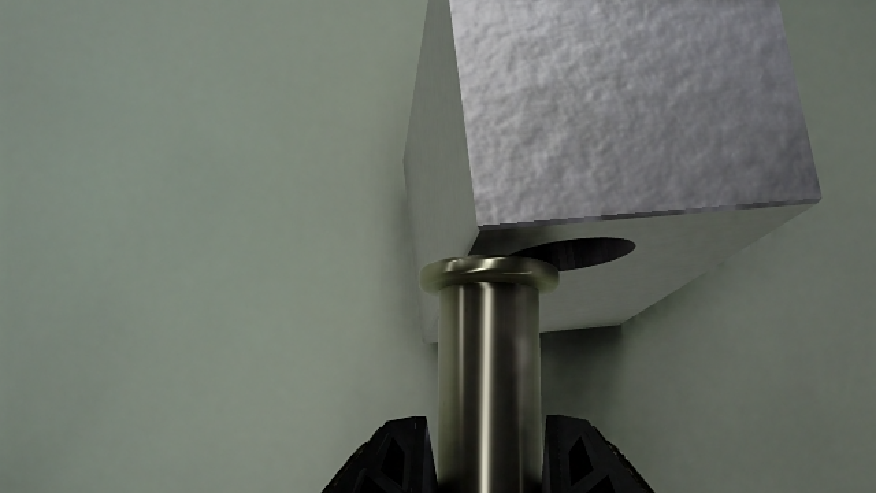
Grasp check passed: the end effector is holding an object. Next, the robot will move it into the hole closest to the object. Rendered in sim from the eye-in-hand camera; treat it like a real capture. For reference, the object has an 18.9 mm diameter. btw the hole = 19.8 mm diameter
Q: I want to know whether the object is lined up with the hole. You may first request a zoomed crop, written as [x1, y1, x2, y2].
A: [230, 23, 700, 493]
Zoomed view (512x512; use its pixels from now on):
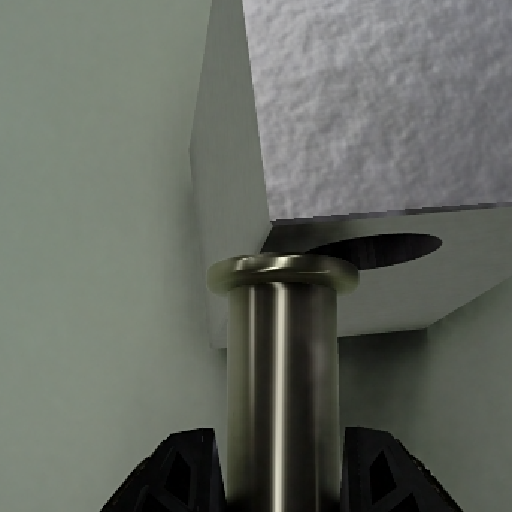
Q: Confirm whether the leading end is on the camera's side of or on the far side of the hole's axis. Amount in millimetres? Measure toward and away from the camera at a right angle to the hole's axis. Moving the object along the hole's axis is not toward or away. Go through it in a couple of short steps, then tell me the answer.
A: Leading end at (282, 269), hole at (366, 254)
Gap along the axis ≈ 2.3 mm
Pushed straight in, it lands at (279, 251)
Its miss has a component of 14.7 px towards the camera
Scale that way ≈ 1.76 px/mm
Offset = 14.7 / 1.76 = 8.4 mm
=> 8.4 mm to the camera's side
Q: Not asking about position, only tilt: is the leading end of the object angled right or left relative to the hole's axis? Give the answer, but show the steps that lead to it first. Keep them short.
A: Leading end at (282, 269)
20 mm back along its center line: (282, 433)
If it were straight, that would be at (302, 432)
The difference has a component of 19.7 px left
At about 8.41 px/mm, that's 19.7 / 8.41 = 2.3 mm
Its tail end leans asin(2.3 / 20) = 7° that way, so its leading end points right
=> right
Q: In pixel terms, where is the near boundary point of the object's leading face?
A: (276, 250)
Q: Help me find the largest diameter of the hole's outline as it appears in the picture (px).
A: 152
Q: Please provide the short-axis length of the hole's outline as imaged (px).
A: 33
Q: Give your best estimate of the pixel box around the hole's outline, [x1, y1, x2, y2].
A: [292, 233, 442, 272]
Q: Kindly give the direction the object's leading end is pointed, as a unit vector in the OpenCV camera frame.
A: [0.01, -0.97, 0.25]
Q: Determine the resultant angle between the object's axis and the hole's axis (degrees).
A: 7
